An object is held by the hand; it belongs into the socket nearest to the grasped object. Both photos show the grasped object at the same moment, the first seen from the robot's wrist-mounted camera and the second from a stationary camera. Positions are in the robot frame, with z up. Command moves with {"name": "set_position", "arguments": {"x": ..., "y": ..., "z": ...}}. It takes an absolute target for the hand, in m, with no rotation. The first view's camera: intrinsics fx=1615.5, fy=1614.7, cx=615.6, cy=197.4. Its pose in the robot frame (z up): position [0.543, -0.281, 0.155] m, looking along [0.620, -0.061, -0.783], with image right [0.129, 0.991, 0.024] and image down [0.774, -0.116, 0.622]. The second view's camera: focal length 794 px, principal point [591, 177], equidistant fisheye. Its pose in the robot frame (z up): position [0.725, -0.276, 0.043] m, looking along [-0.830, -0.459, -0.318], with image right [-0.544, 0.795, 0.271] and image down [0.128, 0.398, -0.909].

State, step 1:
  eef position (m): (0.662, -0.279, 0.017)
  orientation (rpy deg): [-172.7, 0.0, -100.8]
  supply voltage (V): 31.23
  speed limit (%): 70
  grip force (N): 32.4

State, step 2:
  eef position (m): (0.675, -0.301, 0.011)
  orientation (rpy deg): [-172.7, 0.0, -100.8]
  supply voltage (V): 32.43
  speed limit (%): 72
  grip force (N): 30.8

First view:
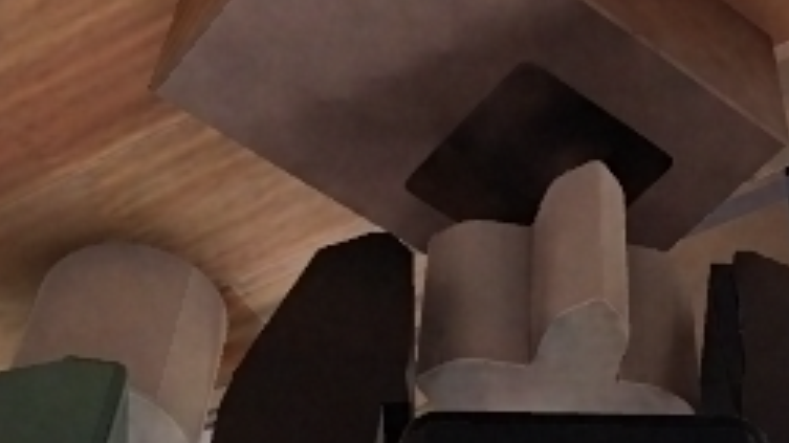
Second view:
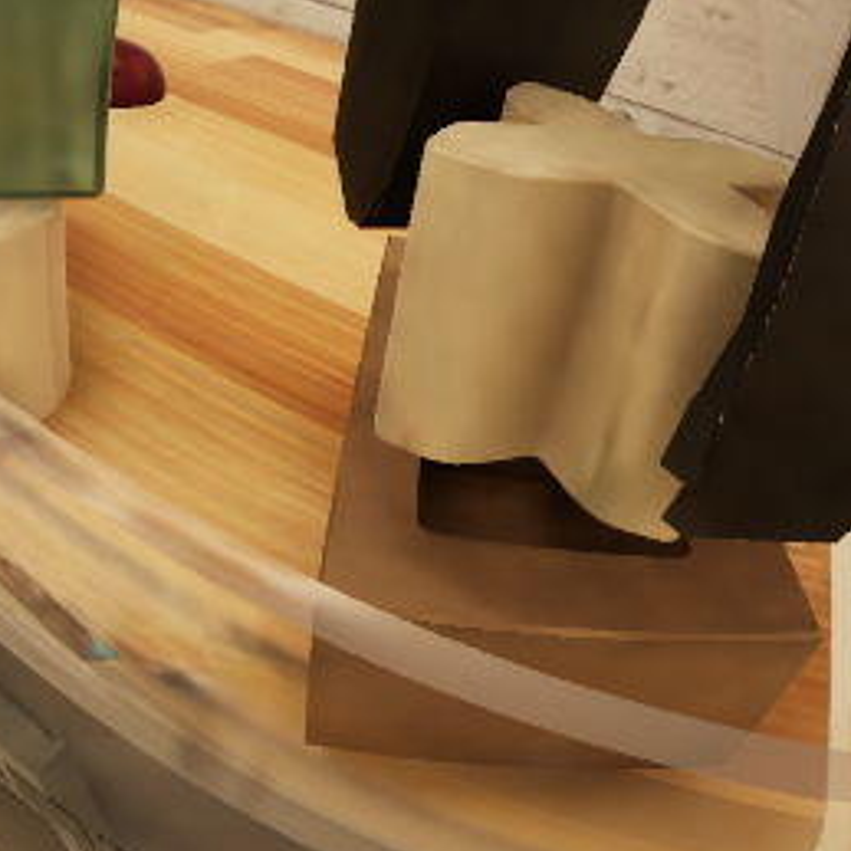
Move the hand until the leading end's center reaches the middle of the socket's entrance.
{"name": "set_position", "arguments": {"x": 0.669, "y": -0.303, "z": 0.000}}
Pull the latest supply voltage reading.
32.43 V
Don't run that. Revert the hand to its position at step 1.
{"name": "set_position", "arguments": {"x": 0.662, "y": -0.279, "z": 0.017}}
